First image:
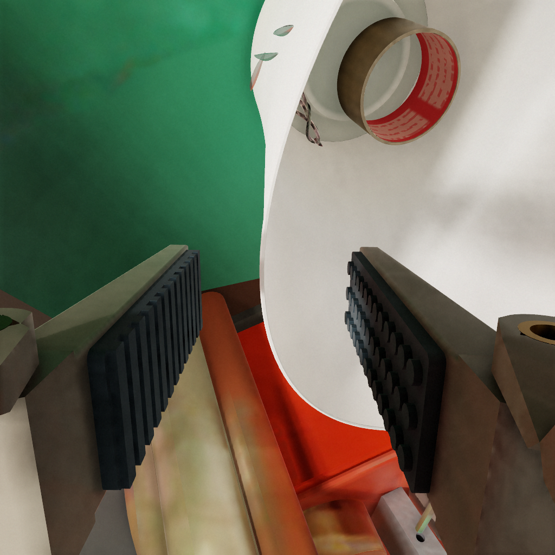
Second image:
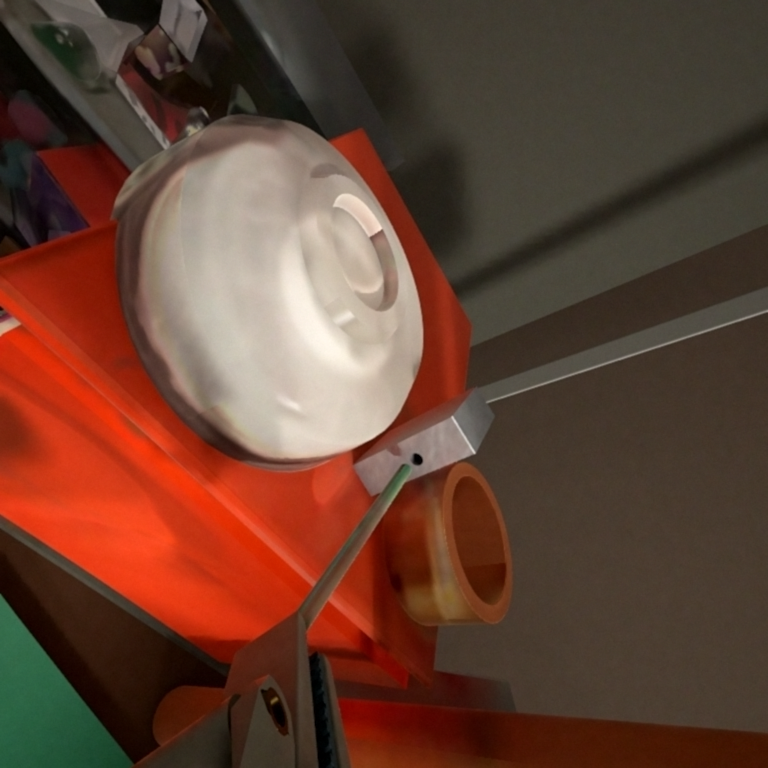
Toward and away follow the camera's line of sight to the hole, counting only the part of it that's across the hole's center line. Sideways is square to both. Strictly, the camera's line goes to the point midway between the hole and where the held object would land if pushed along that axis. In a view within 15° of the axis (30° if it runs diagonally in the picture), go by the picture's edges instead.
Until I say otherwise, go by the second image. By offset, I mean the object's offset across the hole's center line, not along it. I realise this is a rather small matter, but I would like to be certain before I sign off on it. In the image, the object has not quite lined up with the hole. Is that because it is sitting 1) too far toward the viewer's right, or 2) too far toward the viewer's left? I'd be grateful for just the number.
2
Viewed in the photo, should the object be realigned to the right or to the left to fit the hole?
Right
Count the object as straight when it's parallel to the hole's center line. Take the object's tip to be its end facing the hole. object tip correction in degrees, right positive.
3
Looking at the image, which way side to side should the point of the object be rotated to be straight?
Right
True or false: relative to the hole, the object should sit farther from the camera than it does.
False
